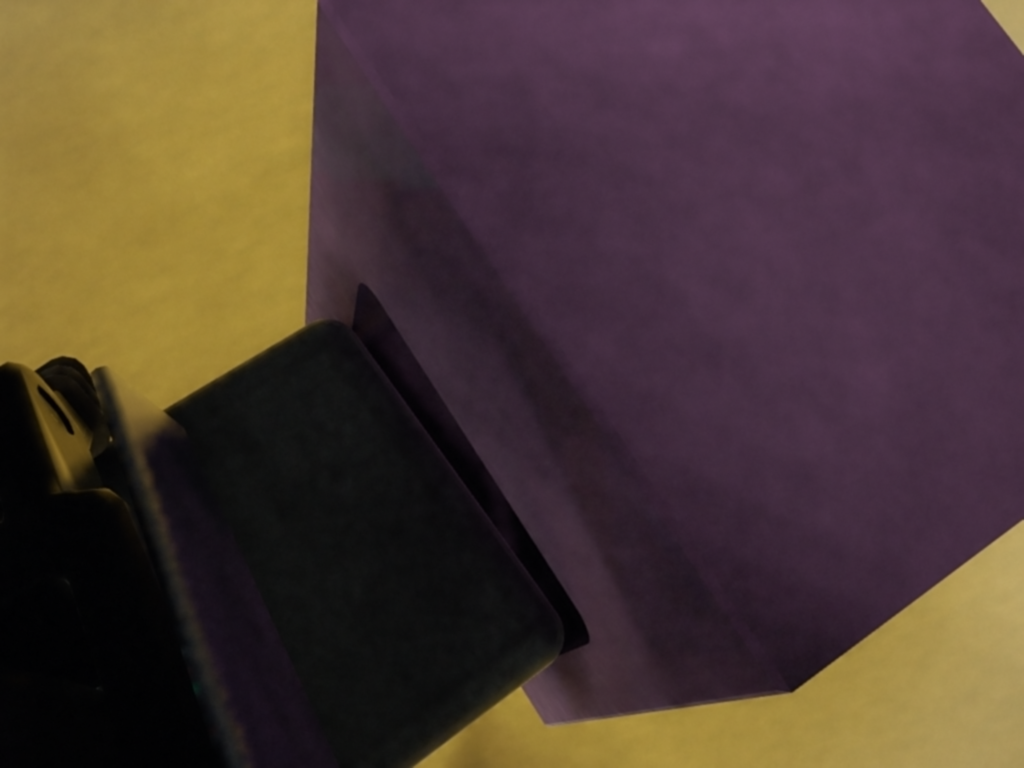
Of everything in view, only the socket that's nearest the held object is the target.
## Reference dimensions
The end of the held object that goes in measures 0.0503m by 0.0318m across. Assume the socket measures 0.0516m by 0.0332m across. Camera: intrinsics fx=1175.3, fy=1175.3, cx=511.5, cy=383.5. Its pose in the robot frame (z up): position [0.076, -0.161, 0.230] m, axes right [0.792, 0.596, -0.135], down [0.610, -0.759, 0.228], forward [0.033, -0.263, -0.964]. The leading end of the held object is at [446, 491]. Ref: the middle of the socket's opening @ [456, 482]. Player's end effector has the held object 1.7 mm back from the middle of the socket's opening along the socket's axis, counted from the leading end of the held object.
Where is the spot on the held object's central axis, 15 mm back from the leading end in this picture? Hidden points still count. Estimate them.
[349, 557]
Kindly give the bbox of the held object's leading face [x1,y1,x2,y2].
[342, 306, 578, 654]
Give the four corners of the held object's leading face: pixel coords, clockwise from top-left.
[345, 306], [578, 633], [535, 654], [342, 379]
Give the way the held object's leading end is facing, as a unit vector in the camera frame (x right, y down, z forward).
[0.80, -0.53, 0.29]
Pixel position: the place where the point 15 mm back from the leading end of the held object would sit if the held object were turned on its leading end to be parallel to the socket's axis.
[346, 552]
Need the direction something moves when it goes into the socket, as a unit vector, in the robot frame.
[0.37, 0.77, -0.52]
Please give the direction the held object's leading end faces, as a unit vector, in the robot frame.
[0.32, 0.80, -0.51]
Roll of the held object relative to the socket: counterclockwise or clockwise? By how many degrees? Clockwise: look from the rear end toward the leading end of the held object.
1° counterclockwise
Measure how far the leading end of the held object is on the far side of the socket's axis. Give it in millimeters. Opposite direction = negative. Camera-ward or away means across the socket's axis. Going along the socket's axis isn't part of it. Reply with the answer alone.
0.2
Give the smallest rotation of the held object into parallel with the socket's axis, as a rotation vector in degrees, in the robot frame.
[-1, -1, -3]
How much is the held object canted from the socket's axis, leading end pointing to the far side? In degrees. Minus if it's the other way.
-1
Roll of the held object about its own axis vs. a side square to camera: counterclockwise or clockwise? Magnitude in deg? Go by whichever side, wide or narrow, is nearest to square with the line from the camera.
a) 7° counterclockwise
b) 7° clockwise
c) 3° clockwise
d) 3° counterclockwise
a
